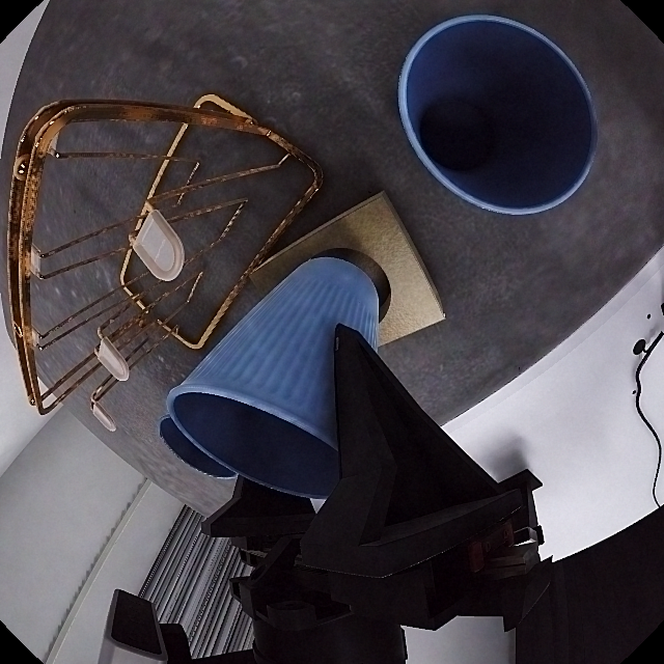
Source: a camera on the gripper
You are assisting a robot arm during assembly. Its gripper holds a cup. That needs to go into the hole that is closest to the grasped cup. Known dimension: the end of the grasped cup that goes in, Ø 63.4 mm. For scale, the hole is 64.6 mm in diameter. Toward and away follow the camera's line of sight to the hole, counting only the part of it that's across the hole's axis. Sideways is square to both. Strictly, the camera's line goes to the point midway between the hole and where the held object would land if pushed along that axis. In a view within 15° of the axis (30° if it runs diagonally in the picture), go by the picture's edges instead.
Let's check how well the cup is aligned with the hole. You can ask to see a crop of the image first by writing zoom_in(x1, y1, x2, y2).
zoom_in(170, 180, 490, 500)
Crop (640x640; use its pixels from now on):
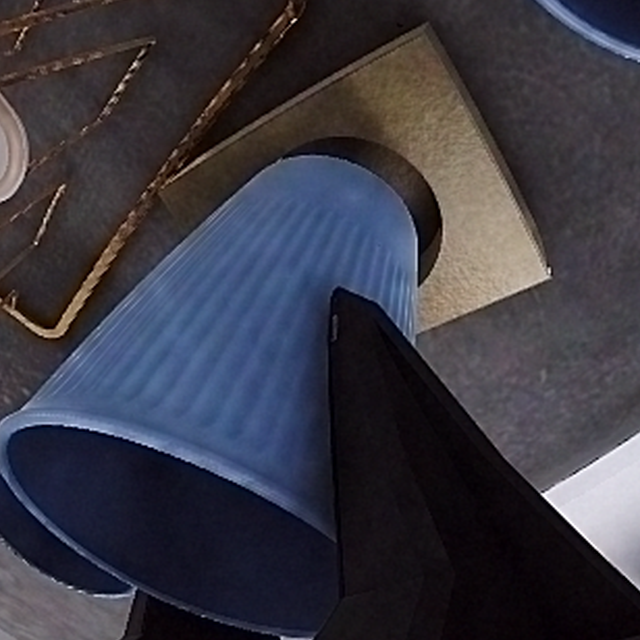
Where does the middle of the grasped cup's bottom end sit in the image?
(326, 235)
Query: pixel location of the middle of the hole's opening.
(345, 229)
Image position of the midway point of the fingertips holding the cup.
(263, 385)
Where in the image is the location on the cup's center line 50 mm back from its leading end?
(272, 350)
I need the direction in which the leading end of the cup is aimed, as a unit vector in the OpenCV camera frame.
[0.27, -0.65, 0.71]
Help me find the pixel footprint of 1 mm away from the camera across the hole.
2.7
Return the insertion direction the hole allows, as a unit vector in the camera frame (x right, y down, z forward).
[0.19, -0.51, 0.84]
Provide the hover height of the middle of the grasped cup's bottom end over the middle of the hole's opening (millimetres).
17.9 mm
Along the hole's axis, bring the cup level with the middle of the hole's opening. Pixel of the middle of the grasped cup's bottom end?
(336, 213)
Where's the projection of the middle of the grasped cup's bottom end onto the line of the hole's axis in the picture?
(336, 253)
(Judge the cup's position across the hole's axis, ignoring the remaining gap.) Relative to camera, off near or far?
Near
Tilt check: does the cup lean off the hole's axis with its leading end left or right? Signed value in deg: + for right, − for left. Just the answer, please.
0
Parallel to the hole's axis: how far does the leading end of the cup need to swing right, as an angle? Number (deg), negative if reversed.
0
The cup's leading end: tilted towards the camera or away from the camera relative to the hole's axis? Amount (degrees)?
towards, 12 degrees
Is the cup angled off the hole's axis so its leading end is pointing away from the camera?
no
